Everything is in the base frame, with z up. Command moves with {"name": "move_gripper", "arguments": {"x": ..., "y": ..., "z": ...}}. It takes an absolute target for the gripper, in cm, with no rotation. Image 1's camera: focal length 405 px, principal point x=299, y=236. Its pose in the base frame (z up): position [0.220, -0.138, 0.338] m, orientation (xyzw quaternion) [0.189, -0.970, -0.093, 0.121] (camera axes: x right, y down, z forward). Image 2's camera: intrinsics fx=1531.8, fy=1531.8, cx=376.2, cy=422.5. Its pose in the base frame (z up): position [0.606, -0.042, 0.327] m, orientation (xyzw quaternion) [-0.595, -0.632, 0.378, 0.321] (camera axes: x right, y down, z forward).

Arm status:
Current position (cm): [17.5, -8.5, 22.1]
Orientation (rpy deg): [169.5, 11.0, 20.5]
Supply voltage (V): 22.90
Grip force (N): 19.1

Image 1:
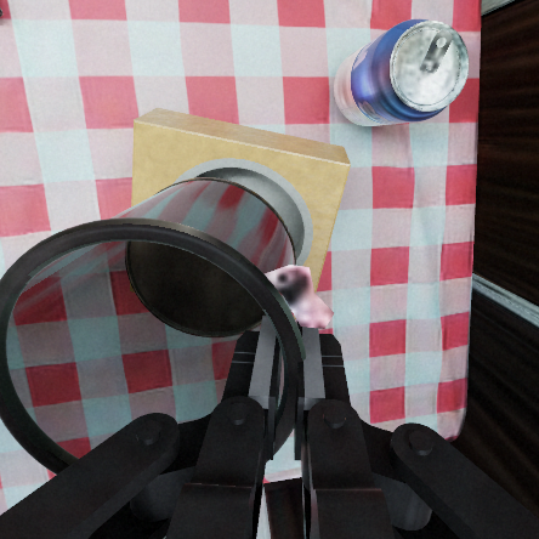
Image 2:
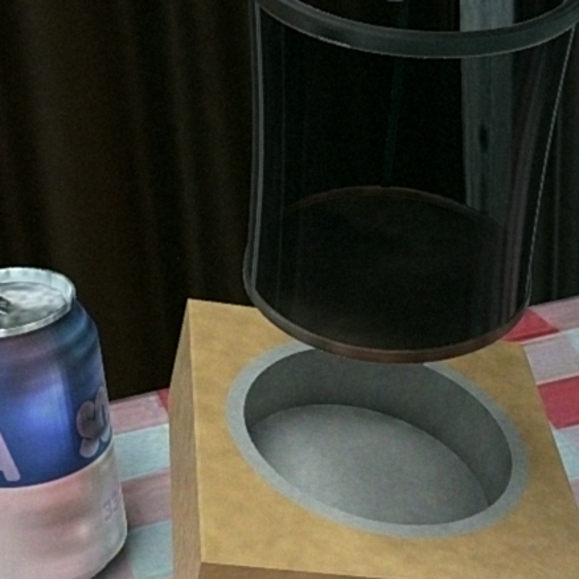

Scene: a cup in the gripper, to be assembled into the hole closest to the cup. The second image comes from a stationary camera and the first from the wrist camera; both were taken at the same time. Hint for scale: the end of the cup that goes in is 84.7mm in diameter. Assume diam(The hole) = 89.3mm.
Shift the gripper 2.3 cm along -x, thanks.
{"name": "move_gripper", "arguments": {"x": 15.2, "y": -8.5, "z": 22.1}}

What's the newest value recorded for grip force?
19.1 N

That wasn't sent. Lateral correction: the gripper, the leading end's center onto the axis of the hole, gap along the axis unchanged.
{"name": "move_gripper", "arguments": {"x": 16.6, "y": -7.3, "z": 21.8}}
